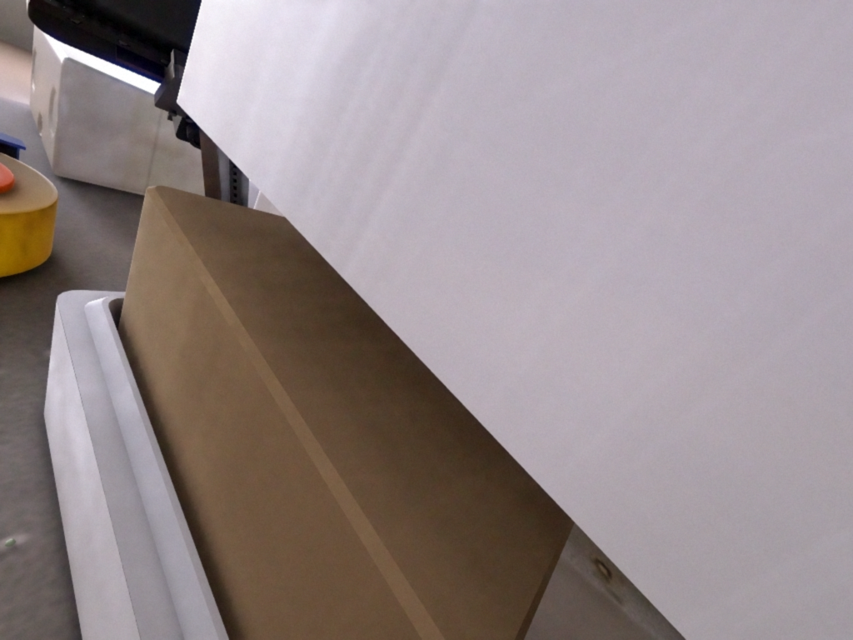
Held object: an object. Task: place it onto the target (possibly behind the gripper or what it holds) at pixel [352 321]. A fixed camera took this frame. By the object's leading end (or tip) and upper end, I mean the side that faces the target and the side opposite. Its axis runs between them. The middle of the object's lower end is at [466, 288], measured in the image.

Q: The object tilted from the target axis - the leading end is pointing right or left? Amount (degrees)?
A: left, 1°

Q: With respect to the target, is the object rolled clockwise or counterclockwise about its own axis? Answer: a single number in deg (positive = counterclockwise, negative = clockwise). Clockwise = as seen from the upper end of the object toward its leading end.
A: 0

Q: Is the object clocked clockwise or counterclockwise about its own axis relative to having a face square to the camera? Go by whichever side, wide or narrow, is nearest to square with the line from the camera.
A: clockwise

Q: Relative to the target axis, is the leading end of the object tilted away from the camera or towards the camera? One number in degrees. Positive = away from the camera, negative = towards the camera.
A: -1
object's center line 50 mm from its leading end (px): [558, 151]
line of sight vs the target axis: 62°
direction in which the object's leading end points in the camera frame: [-0.51, 0.79, 0.34]
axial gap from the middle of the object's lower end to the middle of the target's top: 31.7 mm
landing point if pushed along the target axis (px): [422, 356]
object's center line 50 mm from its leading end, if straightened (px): [556, 149]
